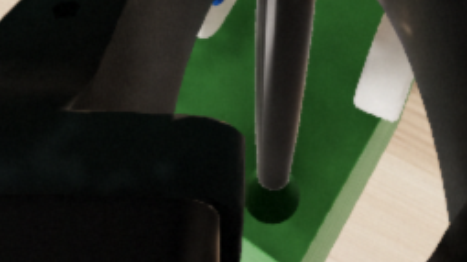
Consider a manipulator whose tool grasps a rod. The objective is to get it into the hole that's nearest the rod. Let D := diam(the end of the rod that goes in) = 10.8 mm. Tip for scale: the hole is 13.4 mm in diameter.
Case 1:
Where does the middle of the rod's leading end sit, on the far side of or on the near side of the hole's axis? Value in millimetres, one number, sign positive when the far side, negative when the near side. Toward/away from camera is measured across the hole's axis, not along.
-0.3
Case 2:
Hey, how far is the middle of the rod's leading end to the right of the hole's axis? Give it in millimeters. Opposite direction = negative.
0.1
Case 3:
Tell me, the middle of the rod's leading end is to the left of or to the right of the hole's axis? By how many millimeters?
0.1 mm right
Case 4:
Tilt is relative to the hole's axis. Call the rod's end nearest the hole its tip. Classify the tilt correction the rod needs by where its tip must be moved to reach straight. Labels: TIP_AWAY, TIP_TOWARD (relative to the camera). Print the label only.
TIP_AWAY
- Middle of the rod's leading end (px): [272, 181]
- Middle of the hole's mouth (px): [271, 194]
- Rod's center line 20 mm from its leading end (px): [277, 114]
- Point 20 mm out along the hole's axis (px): [275, 156]
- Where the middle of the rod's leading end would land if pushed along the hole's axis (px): [271, 195]
